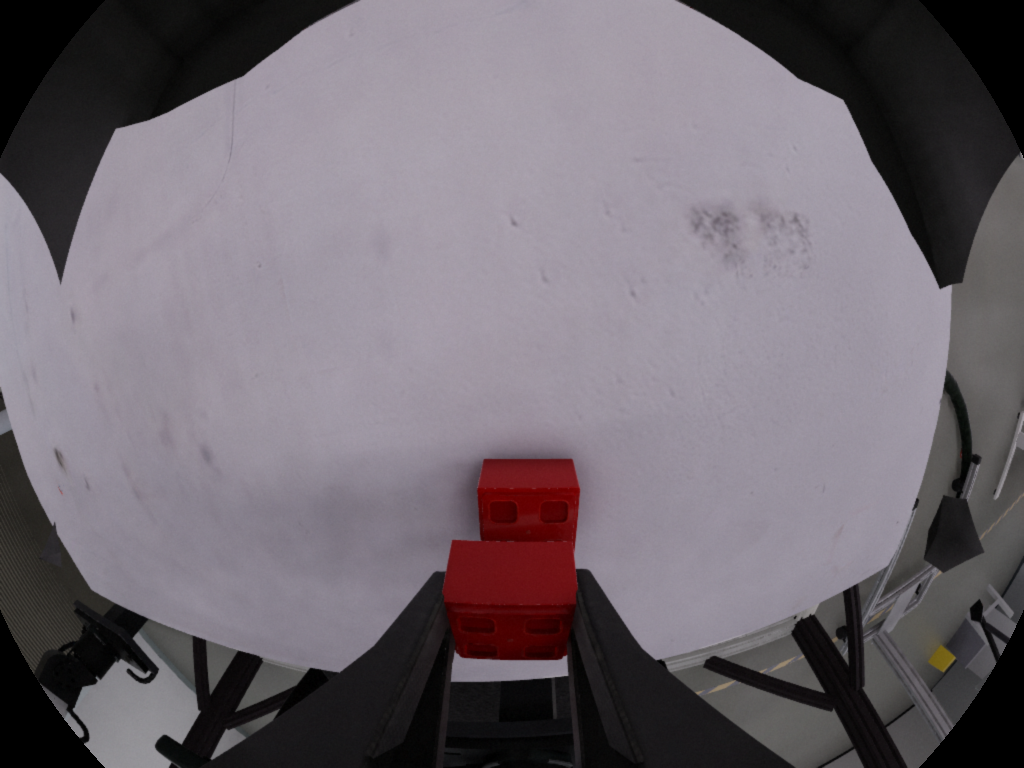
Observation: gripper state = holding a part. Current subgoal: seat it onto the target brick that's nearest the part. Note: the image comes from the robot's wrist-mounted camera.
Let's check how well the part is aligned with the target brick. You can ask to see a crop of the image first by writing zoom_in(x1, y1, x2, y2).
zoom_in(390, 450, 660, 720)
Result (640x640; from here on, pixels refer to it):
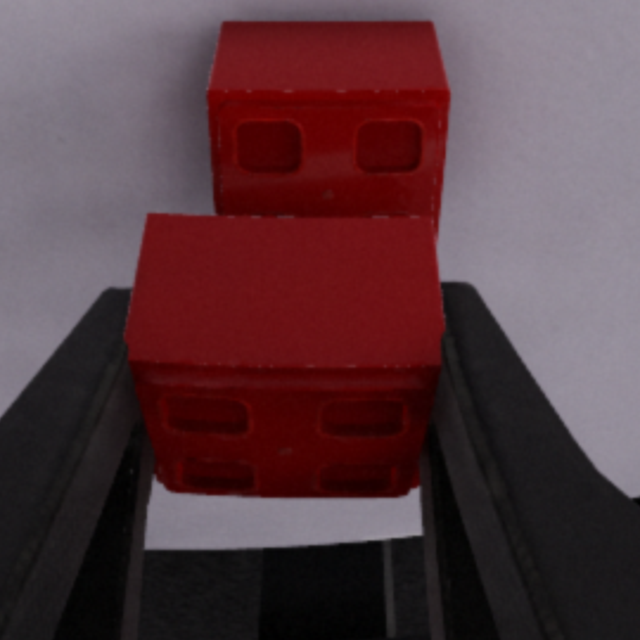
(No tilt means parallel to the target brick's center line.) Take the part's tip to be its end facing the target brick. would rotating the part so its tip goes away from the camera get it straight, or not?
yes
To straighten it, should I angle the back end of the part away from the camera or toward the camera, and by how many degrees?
Toward the camera, 10 degrees
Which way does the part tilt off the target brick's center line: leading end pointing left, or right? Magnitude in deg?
0°
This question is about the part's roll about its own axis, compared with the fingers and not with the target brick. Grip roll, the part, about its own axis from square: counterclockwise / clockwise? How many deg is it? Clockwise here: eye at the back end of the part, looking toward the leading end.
0°
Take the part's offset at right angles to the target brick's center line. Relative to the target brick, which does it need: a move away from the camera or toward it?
toward
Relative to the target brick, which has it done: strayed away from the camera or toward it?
away
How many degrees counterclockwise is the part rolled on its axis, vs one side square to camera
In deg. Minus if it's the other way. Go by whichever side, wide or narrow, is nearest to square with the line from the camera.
+2
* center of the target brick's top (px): [328, 195]
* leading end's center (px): [290, 296]
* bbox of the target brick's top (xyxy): [214, 105, 443, 270]
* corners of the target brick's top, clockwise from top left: [214, 105], [443, 105], [428, 270], [225, 270]
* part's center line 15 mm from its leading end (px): [286, 404]
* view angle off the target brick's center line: 39°
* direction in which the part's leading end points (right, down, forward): [0.03, -0.45, 0.89]
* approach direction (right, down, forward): [0.03, -0.28, 0.96]
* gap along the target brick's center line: 16.9 mm
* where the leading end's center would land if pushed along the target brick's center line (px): [293, 209]
